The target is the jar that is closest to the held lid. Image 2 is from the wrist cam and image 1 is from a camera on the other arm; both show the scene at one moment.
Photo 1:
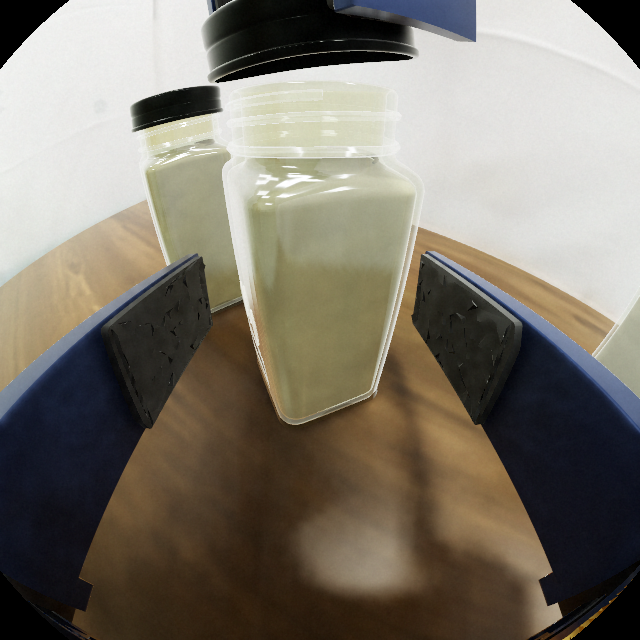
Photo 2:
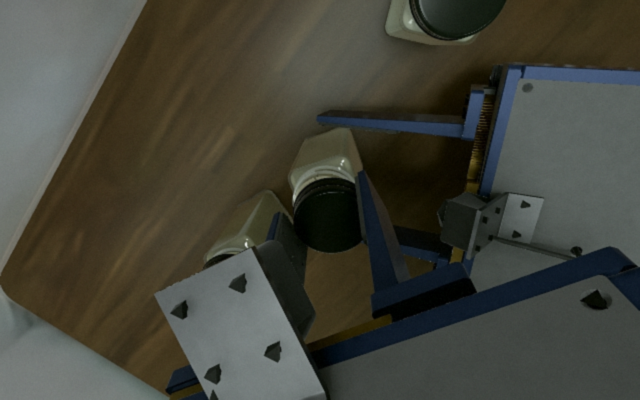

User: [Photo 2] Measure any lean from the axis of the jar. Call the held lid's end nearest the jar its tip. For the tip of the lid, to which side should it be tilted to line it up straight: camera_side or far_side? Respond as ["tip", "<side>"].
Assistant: ["tip", "far_side"]
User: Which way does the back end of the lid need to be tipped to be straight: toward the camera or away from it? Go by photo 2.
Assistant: The back end needs to be tipped toward the camera.
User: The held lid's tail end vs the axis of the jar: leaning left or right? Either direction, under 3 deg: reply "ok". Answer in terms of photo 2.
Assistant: right
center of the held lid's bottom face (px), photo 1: [313, 62]
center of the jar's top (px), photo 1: [313, 86]
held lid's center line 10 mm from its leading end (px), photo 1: [306, 20]
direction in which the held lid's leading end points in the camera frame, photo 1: [0.13, 0.66, 0.74]
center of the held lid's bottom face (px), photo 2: [331, 210]
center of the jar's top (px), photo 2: [325, 206]
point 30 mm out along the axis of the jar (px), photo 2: [321, 232]
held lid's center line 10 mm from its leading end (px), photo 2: [332, 221]
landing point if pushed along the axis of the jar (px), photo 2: [332, 206]
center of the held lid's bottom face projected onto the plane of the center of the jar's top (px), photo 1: [312, 85]
